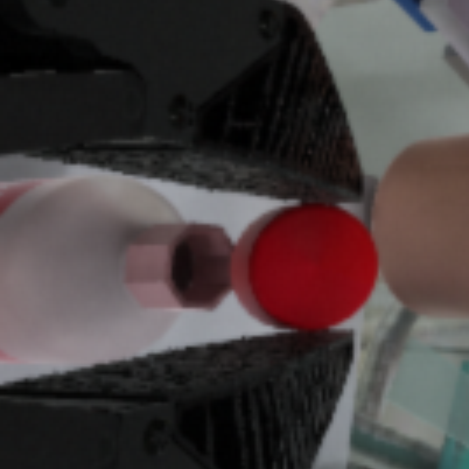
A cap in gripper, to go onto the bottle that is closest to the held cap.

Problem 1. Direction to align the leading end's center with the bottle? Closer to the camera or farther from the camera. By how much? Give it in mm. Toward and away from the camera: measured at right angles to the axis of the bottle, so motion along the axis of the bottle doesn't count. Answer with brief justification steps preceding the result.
Leading end at (294, 267), bottle at (203, 266)
Gap along the axis ≈ 27.3 mm
Pushed straight on, it lands at (194, 269)
Its miss has a component of 8.6 px closer to the camera
Scale that way ≈ 4.16 px/mm
Offset = 8.6 / 4.16 = 2.1 mm
Answer: Farther, 2.1 mm
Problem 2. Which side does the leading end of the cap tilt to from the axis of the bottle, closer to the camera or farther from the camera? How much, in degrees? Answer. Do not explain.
Farther, 29°
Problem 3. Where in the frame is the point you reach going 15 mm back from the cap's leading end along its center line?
(317, 266)
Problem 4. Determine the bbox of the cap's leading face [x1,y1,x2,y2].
[228, 205, 356, 329]
